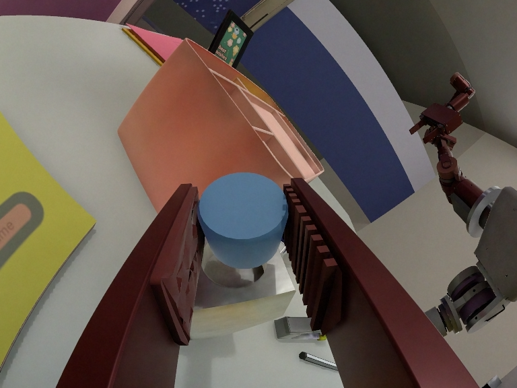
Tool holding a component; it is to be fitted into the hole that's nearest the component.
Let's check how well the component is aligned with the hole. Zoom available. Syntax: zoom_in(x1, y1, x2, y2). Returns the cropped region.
zoom_in(180, 150, 360, 330)
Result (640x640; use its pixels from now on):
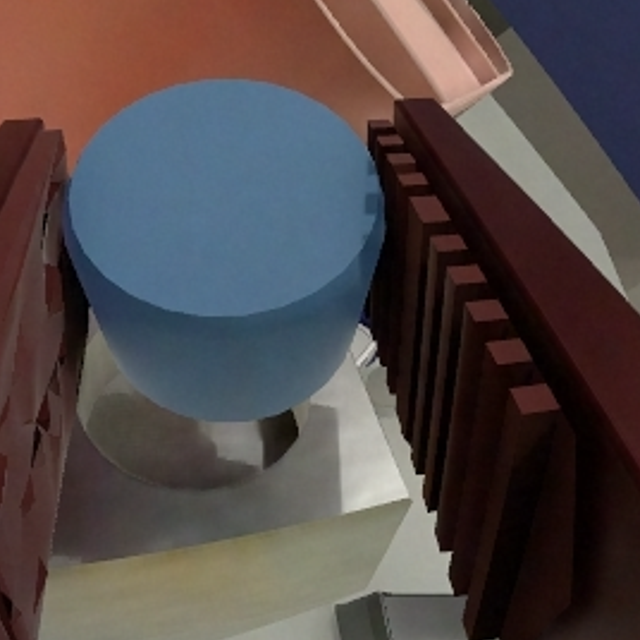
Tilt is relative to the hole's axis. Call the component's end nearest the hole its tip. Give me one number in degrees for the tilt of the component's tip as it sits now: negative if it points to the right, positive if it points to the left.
-4°
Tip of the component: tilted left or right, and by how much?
Right by 4°
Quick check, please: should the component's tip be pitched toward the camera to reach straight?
Yes
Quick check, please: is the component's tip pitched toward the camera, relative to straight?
No
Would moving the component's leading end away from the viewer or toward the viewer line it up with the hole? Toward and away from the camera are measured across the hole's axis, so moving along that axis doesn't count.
away
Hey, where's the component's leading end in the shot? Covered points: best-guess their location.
(229, 316)
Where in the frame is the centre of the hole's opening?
(192, 384)
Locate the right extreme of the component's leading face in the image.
(352, 315)
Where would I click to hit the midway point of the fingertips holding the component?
(224, 220)
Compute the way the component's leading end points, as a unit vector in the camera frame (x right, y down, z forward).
[-0.02, 0.68, 0.73]
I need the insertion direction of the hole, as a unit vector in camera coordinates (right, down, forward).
[-0.09, 0.76, 0.65]
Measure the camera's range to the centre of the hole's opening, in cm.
9.7 cm
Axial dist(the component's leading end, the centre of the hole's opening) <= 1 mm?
no
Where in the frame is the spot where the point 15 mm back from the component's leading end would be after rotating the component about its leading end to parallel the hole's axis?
(236, 213)
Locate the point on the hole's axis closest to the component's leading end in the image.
(193, 307)
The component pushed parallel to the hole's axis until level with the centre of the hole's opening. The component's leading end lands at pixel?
(225, 392)
